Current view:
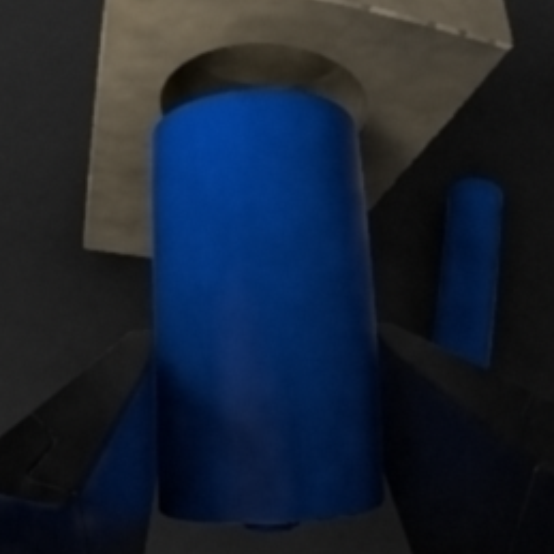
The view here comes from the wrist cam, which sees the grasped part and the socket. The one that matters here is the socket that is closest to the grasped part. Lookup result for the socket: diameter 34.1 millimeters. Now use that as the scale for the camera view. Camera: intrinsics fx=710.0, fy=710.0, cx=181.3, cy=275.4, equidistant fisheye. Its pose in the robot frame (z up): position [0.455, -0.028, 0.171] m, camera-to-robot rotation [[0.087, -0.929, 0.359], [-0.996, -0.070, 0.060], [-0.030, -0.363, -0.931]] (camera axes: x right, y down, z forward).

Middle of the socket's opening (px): x=264, y=110
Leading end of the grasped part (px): x=253, y=134
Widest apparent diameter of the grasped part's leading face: 206 px
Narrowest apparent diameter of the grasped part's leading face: 84 px
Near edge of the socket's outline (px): x=267, y=43
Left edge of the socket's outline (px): x=159, y=107
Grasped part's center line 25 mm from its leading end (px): x=262, y=286
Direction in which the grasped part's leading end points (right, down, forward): [-0.03, -0.98, 0.22]
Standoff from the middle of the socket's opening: 4 mm
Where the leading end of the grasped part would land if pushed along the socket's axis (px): x=254, y=111
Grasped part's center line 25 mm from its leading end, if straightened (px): x=246, y=279
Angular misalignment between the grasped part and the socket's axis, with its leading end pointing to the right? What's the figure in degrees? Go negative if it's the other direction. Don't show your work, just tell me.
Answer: -6
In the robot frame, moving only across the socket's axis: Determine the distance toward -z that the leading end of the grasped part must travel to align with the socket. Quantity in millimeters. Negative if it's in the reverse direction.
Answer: 0
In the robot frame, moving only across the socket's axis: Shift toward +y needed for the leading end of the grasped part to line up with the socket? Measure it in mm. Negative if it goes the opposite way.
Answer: -2
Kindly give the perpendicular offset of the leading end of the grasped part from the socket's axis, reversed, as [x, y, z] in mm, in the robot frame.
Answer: [0.0, -1.5, 0.5]
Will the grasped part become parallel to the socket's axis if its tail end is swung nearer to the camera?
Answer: Yes
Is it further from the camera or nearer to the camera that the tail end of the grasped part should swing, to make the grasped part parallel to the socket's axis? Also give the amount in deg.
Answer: 9° nearer
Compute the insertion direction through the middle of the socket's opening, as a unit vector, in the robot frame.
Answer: [1.00, 0.00, 0.00]
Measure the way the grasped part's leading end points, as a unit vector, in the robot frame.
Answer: [0.98, 0.11, 0.15]
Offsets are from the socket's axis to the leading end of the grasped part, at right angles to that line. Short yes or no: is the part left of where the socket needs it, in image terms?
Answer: Yes
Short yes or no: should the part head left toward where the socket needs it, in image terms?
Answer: No
